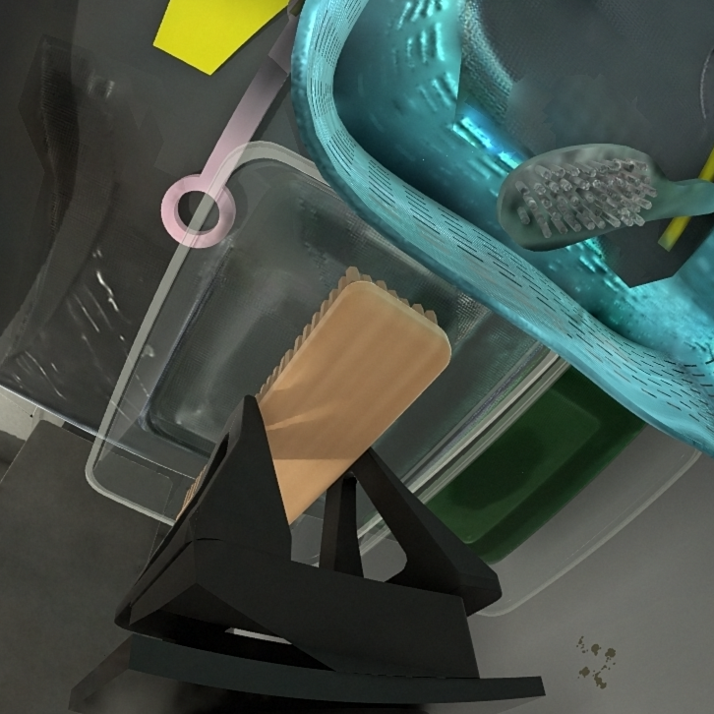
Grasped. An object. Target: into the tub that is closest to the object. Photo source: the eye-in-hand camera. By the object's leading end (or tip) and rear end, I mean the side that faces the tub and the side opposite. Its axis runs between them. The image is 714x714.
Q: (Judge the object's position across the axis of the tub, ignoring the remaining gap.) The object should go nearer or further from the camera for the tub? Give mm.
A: Further, 7.0 mm.

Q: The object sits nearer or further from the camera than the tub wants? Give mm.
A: Nearer, 7.0 mm.

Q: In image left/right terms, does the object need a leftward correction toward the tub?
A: Yes

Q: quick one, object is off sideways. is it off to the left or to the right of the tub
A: to the right

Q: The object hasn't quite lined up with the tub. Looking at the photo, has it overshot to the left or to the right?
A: It has overshot to the right.
